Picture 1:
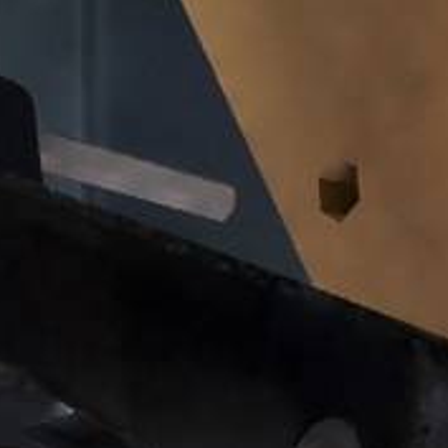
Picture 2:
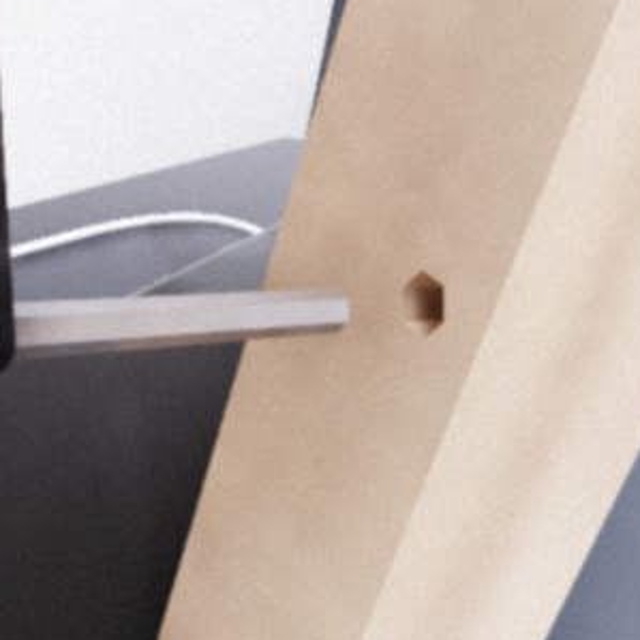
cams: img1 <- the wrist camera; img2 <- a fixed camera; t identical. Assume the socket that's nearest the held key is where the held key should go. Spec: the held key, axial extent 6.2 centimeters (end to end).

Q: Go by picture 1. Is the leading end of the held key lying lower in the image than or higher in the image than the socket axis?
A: lower
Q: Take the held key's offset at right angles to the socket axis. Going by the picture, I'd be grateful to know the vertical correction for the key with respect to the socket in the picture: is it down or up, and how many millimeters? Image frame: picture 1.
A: Up, 3.6 mm
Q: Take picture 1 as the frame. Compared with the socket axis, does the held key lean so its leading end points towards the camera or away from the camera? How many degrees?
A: away, 1 degree
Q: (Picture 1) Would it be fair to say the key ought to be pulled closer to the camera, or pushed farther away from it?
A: pulled
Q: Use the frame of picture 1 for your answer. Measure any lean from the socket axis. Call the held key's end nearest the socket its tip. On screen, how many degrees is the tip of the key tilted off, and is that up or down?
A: 6°, down
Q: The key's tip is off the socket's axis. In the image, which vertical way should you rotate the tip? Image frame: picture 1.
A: Up
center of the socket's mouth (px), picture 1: x=338, y=189
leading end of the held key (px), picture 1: x=223, y=202
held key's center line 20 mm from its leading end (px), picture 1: x=77, y=159
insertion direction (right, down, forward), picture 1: [0.81, 0.21, 0.55]
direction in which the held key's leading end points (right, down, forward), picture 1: [0.78, 0.31, 0.54]
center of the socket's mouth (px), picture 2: x=422, y=304
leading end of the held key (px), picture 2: x=337, y=310
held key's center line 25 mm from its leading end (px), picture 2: x=78, y=326
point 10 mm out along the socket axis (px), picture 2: x=355, y=308
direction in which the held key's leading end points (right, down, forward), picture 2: [0.75, -0.05, 0.66]
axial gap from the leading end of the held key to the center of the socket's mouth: 1.54 cm
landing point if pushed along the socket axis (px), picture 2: x=446, y=304
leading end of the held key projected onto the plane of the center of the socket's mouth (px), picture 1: x=329, y=219
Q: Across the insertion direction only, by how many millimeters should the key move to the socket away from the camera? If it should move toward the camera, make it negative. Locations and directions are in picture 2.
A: +3.7 mm
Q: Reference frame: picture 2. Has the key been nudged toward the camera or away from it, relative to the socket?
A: Toward it
